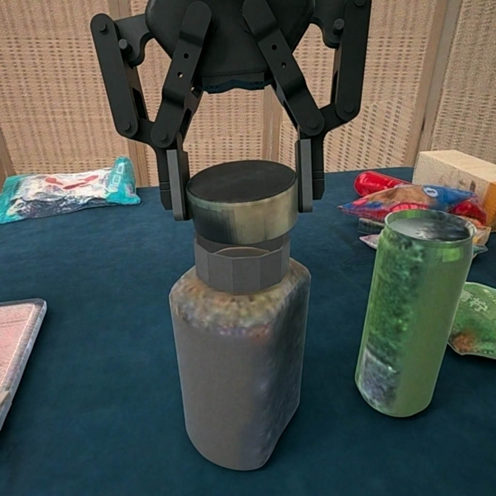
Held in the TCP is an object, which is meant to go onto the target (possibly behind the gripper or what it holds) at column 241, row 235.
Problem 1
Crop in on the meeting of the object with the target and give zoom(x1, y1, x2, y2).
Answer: zoom(150, 100, 360, 310)
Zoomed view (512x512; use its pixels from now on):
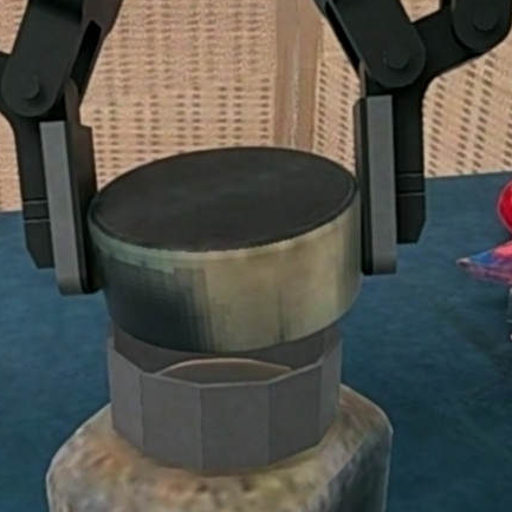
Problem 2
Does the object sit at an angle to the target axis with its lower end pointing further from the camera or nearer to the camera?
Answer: Further
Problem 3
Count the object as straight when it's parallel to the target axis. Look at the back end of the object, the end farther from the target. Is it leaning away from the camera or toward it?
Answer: Toward it
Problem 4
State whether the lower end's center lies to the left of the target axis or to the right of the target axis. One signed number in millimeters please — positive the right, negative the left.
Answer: 2.4
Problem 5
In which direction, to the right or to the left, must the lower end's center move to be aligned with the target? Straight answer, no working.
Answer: Left
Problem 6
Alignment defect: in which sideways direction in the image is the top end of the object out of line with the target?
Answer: Left
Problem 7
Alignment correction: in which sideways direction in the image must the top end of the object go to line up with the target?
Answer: Right
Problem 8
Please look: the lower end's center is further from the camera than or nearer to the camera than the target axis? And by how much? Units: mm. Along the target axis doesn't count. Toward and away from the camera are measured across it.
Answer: 9.8 mm further
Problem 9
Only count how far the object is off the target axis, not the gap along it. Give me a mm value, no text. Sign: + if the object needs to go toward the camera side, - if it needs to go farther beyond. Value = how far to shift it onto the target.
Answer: 9.8
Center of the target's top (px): (223, 330)
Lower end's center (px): (233, 287)
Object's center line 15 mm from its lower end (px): (226, 229)
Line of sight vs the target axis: 64°
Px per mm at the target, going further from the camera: 1.9
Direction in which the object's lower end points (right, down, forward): [0.09, 0.84, 0.53]
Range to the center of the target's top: 22.1 cm
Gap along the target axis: 6.9 mm
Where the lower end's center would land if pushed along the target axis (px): (233, 313)
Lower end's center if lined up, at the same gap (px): (222, 303)
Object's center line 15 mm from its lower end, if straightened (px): (232, 227)
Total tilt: 7°
